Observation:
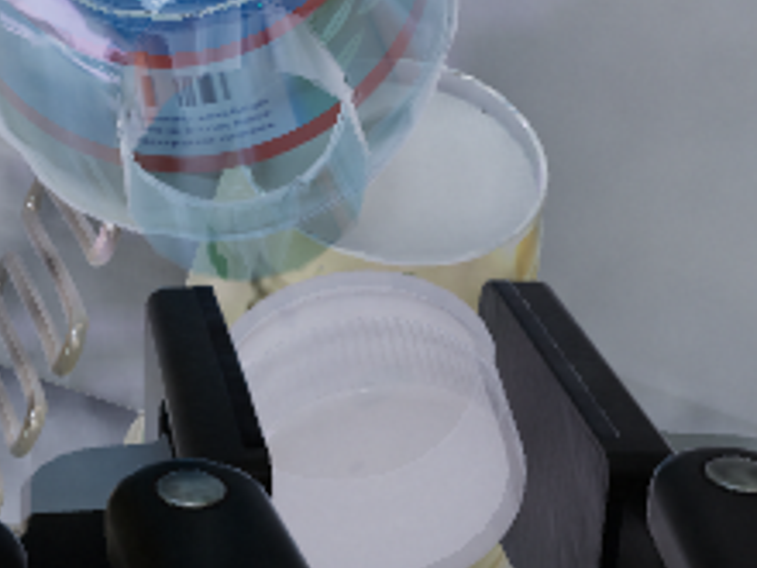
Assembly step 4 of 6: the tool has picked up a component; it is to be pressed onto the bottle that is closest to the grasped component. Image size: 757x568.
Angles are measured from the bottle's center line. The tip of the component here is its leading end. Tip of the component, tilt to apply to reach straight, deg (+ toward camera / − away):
-5°
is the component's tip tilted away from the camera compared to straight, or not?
no
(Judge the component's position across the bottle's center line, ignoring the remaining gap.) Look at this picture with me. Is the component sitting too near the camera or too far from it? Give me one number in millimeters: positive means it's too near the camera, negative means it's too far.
-16.5 mm
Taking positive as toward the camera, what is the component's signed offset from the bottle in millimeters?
-16.5 mm
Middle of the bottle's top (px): (248, 178)
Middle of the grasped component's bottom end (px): (349, 388)
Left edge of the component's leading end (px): (204, 422)
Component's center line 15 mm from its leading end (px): (378, 501)
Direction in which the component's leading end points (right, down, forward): [-0.03, -0.53, 0.85]
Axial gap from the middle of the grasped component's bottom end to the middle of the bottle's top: 15.1 mm
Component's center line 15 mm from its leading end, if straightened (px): (379, 488)
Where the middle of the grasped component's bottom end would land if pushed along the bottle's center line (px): (323, 302)
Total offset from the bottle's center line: 17.0 mm
